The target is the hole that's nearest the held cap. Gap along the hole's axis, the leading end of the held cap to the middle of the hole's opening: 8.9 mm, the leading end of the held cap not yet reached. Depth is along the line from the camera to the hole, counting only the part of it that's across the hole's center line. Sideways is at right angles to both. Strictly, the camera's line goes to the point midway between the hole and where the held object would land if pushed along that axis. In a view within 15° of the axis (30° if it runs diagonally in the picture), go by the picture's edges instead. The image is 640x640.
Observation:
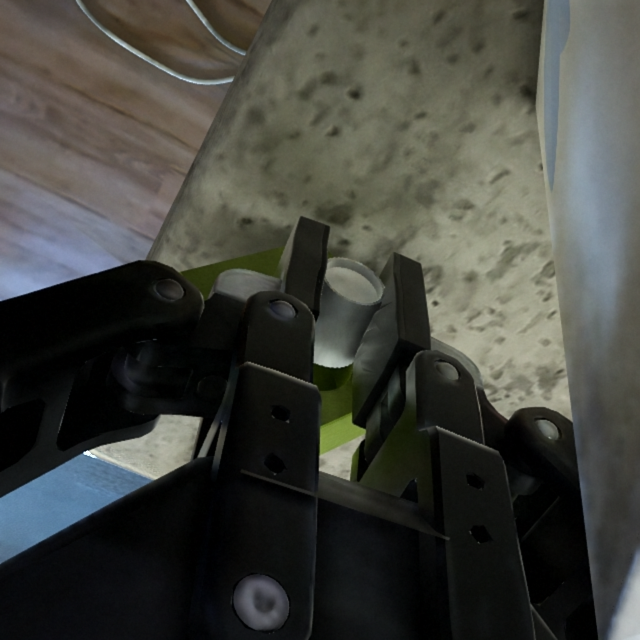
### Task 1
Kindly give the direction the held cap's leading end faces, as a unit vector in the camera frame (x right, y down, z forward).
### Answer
[-0.37, 0.70, 0.62]

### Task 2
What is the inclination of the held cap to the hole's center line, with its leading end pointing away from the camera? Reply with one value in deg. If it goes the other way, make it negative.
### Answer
-7

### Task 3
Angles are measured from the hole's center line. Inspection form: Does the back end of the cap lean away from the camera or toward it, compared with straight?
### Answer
The back end leans 7° away from the camera.

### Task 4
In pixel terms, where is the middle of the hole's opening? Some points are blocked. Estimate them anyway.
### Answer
(312, 355)

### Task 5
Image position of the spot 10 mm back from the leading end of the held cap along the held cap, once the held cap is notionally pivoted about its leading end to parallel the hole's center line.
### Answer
(337, 311)

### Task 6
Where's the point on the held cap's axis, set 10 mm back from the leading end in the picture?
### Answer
(338, 307)

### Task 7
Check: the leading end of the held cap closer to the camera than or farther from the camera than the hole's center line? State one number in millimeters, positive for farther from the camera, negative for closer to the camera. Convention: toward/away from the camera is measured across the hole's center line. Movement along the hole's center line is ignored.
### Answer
-2.6

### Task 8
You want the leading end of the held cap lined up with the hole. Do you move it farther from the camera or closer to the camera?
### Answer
farther

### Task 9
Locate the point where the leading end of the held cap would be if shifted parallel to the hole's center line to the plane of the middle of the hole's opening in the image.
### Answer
(307, 362)

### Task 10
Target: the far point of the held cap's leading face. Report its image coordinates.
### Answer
(333, 317)

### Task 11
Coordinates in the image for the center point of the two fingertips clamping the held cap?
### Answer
(344, 273)

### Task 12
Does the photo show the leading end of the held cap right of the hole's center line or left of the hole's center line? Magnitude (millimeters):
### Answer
0.3 mm left

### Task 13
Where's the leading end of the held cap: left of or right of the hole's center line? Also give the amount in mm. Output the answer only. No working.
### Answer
0.3 mm left

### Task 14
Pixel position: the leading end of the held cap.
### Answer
(321, 339)
